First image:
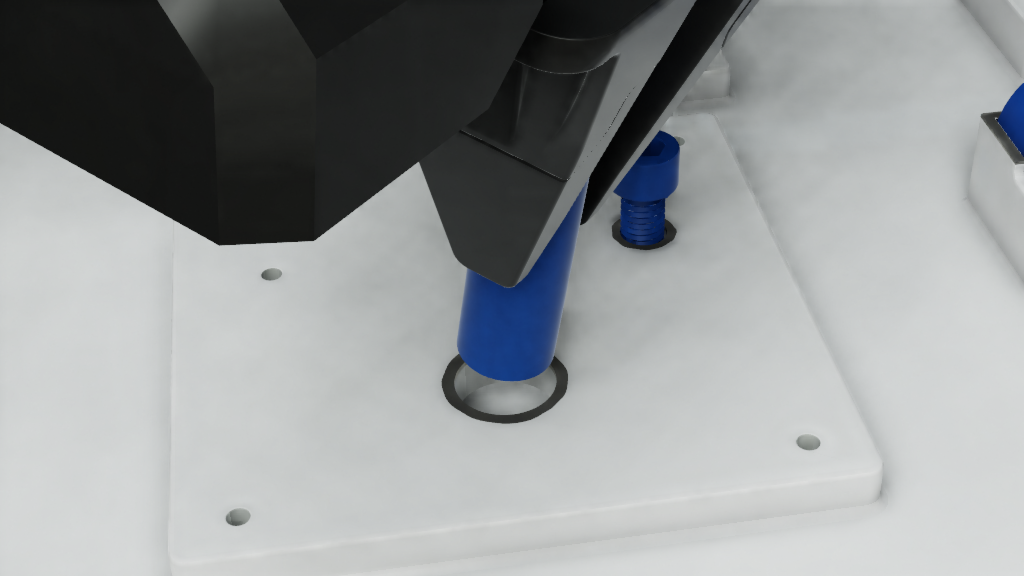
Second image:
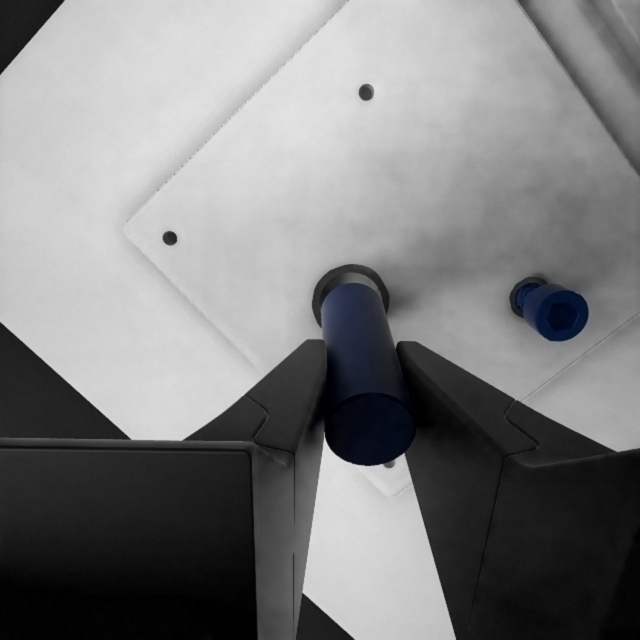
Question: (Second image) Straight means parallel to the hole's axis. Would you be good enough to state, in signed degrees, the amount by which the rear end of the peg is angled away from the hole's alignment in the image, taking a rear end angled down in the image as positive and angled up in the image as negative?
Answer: +10°
